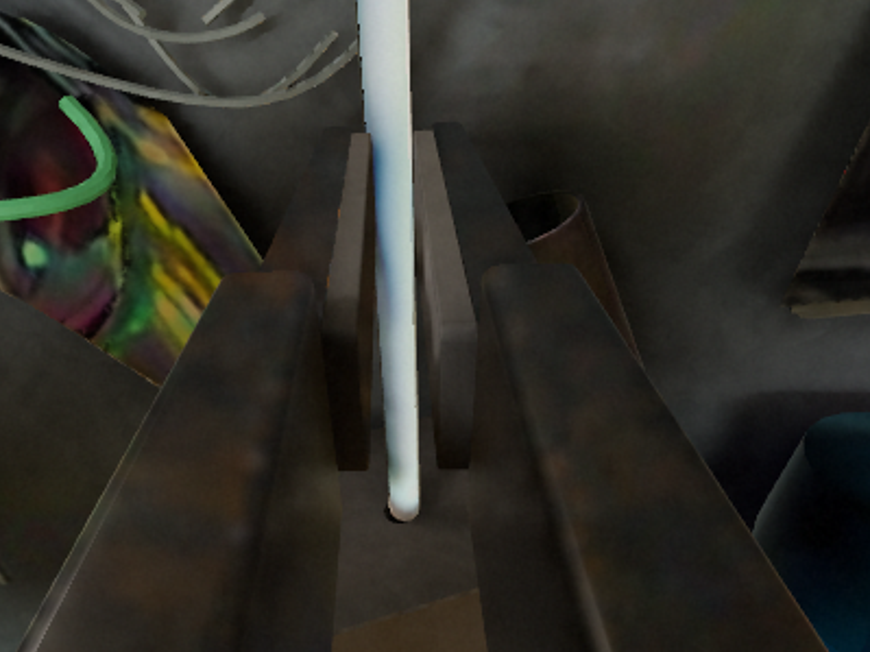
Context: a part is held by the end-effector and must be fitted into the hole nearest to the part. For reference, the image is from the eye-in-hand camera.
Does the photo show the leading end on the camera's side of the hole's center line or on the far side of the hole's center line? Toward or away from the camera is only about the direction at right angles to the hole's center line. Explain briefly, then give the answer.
Leading end at [404, 508], hole at [400, 510]
Gap along the axis ≈ 1.7 mm
Pushed straight in, it lands at [405, 513]
Its miss has a component of 3.8 px towards the camera
Scale that way ≈ 2.94 px/mm
Offset = 3.8 / 2.94 = 1.3 mm
=> camera's side
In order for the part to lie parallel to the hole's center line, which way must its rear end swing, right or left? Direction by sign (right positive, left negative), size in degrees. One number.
-3
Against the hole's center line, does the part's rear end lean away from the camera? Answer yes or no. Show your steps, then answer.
Leading end at [404, 508]
50 mm back along its center line: [398, 367]
If it were straight, that would be at [379, 338]
The difference has a component of 25.5 px towards the camera
At about 2.19 px/mm, that's 25.5 / 2.19 = 11.6 mm
Its rear end leans asin(11.6 / 50) = 13° that way, so its leading end points away from the camera
=> no
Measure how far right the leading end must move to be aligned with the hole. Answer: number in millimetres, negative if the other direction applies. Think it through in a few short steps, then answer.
Leading end at [404, 508], hole at [400, 510]
Gap along the axis ≈ 1.7 mm
Pushed straight in, it lands at [405, 513]
Its miss has a component of 4.8 px right
Scale that way ≈ 3.77 px/mm
Offset = 4.8 / 3.77 = 1.3 mm
=> -1.3
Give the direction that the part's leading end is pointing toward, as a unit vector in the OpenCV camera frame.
[0.06, 0.86, 0.50]
